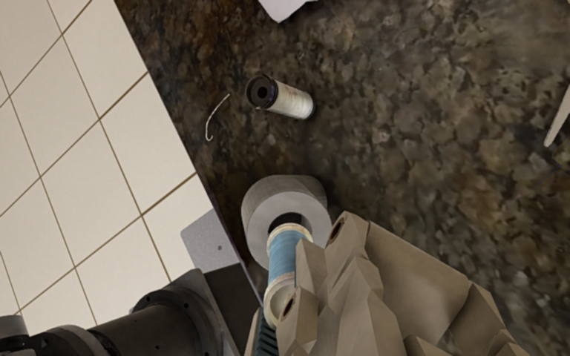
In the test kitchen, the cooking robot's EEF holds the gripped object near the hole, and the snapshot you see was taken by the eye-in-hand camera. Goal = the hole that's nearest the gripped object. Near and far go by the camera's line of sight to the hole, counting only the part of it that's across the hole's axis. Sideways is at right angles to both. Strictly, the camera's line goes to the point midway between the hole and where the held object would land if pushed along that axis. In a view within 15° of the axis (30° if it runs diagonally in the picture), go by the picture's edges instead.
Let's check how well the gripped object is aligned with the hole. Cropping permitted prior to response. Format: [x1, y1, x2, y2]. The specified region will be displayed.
[210, 170, 350, 310]
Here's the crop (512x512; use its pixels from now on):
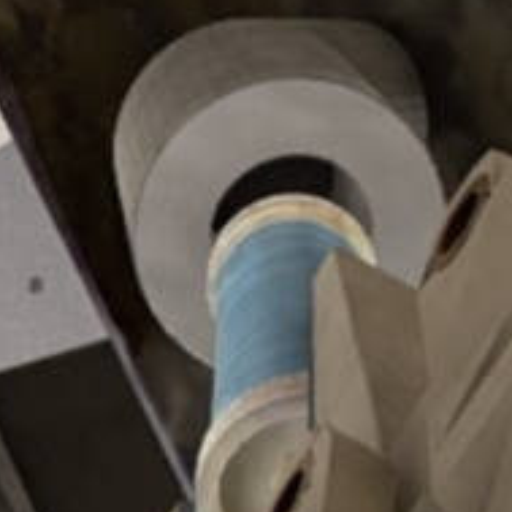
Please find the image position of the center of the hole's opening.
(292, 232)
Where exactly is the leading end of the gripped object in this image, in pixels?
(291, 271)
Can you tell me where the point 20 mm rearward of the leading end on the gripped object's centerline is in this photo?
(296, 331)
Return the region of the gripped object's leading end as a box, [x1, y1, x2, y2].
[208, 193, 374, 349]
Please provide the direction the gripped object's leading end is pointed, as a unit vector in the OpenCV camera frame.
[-0.02, -0.18, 0.98]
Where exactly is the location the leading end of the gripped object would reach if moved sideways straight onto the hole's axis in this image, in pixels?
(330, 303)
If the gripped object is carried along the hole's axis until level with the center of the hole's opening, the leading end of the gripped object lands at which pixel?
(257, 204)
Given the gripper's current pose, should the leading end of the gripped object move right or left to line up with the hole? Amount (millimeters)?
Right, 2.4 mm
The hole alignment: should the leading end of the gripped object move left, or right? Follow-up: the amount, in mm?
Right, 2.4 mm
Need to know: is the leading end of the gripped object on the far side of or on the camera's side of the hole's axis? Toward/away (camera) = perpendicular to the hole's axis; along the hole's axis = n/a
Camera's side
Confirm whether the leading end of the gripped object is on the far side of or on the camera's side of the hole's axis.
Camera's side
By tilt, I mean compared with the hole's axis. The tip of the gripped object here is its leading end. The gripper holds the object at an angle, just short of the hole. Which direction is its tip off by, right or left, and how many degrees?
Right, 7.0 degrees
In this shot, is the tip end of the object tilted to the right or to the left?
It's tilted to the right.
